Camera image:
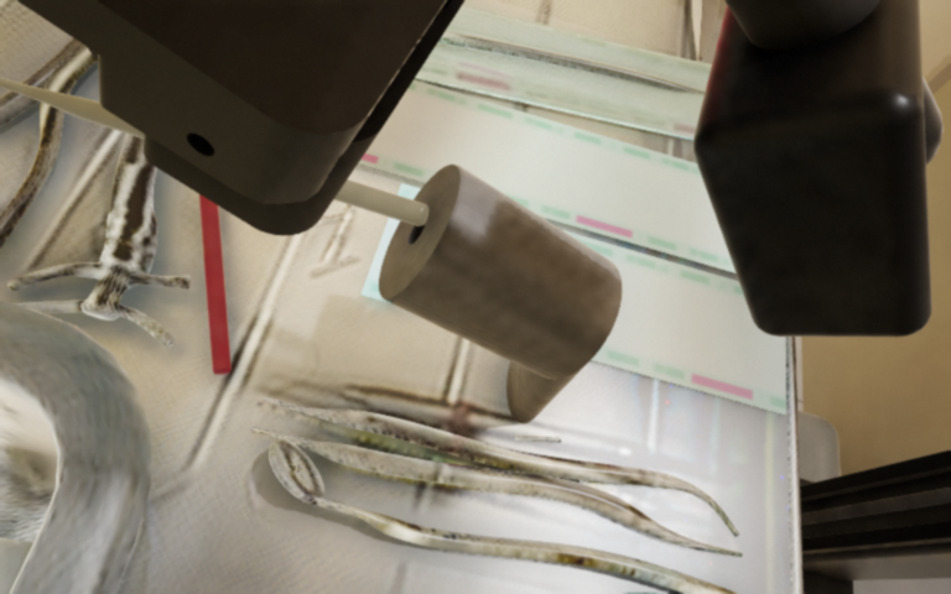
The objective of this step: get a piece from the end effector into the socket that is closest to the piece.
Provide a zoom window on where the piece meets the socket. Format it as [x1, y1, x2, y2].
[300, 100, 460, 260]
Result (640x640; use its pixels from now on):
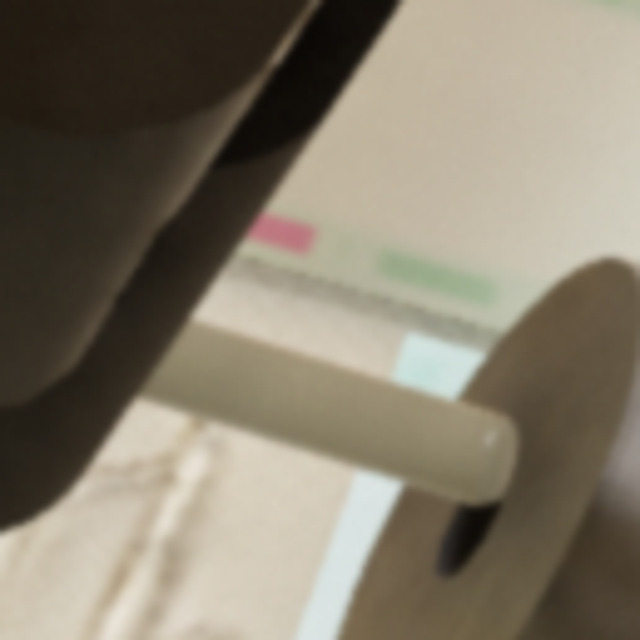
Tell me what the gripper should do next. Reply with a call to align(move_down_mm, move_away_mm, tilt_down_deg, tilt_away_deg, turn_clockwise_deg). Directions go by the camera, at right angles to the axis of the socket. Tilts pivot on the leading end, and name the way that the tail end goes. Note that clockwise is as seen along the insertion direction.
align(3.8, 7.2, -11, -33, 0)
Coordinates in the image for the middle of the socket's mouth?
(470,523)
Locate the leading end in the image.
(503,465)
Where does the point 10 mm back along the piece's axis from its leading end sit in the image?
(340,413)
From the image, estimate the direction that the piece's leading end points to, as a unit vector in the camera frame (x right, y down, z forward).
[0.94, 0.31, -0.15]
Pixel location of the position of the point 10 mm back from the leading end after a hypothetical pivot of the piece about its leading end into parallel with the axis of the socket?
(348,377)
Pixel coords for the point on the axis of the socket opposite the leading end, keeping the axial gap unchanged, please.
(440,506)
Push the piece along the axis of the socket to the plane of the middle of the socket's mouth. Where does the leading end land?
(534,483)
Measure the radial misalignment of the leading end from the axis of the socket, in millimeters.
8.2
